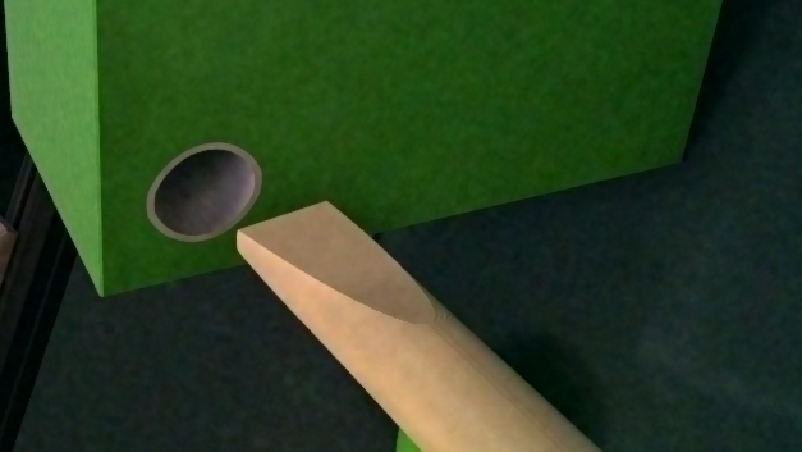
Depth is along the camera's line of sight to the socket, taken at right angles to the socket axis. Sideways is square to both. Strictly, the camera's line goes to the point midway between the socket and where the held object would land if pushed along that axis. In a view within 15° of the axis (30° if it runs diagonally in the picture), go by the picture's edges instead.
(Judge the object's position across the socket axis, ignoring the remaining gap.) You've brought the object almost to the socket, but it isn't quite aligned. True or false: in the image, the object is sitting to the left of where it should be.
False
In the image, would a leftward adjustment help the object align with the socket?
Yes
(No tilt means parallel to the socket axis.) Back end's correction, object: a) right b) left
b
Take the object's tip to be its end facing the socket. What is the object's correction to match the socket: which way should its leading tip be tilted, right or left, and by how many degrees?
Right, 6 degrees
